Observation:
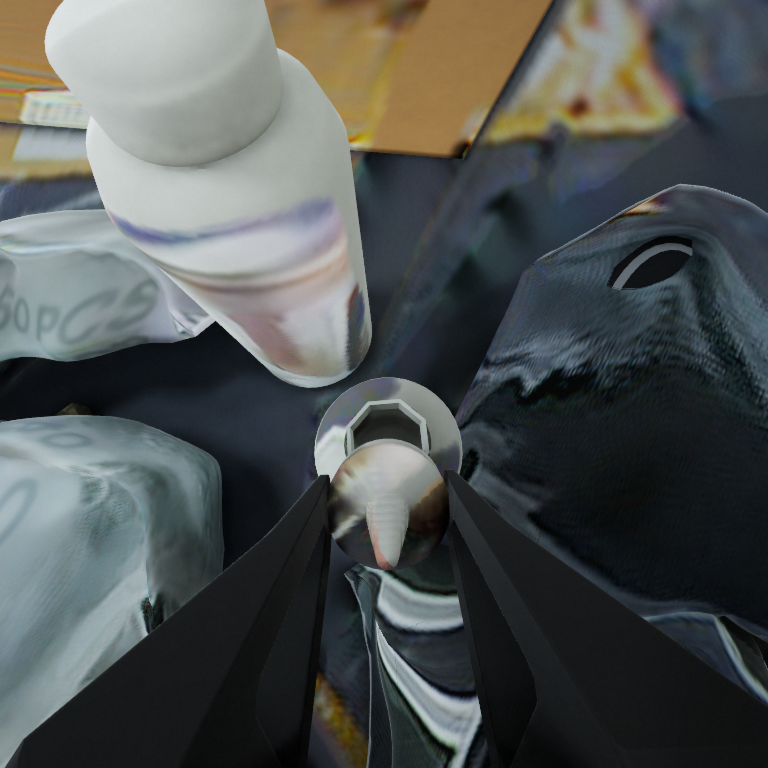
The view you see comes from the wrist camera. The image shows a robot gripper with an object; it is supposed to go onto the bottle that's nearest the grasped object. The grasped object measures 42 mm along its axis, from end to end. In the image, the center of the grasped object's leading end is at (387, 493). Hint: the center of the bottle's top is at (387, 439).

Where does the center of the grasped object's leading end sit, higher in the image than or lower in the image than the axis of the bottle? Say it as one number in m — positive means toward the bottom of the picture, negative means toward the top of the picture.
0.0186
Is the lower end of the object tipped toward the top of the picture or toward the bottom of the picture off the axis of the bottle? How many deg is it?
17° up
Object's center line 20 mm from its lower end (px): (387, 518)
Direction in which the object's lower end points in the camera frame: [0.01, -0.02, 1.00]
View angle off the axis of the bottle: 7°
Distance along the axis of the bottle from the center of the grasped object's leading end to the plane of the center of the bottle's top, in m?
Unclear from nearly end-on: roughly 0.0000 to 0.0130 m. A look from the side would settle it.
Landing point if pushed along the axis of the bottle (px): (387, 493)
